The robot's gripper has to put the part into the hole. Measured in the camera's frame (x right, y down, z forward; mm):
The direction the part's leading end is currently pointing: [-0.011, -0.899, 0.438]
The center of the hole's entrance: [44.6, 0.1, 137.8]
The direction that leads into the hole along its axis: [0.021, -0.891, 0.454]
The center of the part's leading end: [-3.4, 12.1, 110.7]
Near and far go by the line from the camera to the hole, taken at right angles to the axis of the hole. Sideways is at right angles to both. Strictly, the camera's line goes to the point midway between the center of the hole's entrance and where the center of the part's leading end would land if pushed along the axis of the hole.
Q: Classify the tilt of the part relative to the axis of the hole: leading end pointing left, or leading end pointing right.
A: left
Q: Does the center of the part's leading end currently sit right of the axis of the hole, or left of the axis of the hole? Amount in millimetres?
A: 43.7 mm left
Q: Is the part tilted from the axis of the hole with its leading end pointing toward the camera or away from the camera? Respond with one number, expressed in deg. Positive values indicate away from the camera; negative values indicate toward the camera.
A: -1
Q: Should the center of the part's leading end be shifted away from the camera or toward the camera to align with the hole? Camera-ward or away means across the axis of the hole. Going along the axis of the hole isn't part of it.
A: away
